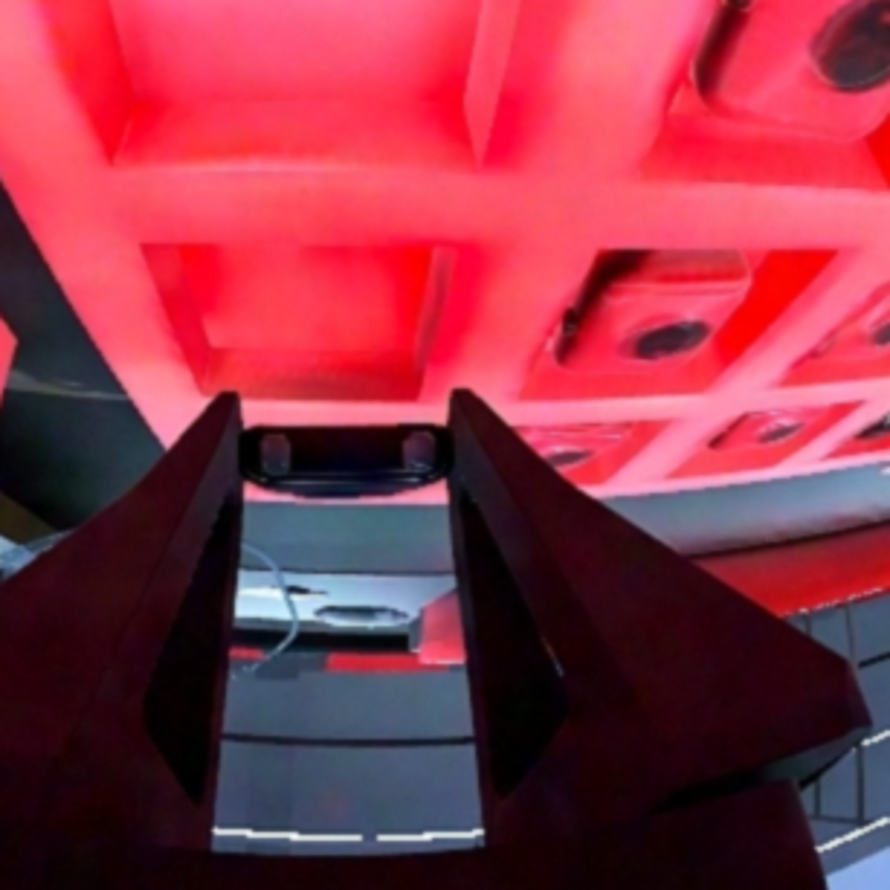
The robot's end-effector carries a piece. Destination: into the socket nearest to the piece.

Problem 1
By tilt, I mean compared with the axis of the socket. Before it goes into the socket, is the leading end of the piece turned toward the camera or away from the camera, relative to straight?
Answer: toward
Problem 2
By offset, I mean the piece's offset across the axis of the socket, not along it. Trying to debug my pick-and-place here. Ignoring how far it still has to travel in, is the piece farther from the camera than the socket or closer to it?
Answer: Farther
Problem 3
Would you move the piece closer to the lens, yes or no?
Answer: Yes
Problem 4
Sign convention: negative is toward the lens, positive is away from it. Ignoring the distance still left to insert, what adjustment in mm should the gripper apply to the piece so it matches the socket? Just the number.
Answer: -4.3
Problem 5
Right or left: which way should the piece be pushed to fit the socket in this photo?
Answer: It should be pushed to the left.
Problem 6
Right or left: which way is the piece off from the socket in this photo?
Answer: It's off to the right.
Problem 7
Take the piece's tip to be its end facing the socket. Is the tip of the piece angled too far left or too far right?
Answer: Too far left
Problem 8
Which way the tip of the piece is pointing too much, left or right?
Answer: It points too much to the left.
